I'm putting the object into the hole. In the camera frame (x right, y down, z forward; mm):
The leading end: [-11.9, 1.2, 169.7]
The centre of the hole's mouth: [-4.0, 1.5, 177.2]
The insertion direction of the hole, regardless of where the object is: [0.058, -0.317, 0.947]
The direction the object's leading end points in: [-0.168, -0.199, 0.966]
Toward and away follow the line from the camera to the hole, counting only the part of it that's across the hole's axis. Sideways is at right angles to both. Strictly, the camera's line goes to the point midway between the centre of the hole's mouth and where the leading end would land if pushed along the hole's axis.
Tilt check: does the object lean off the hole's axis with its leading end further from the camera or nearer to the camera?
Further
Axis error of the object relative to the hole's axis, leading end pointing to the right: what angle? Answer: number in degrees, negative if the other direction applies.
-10
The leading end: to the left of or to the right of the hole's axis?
Left
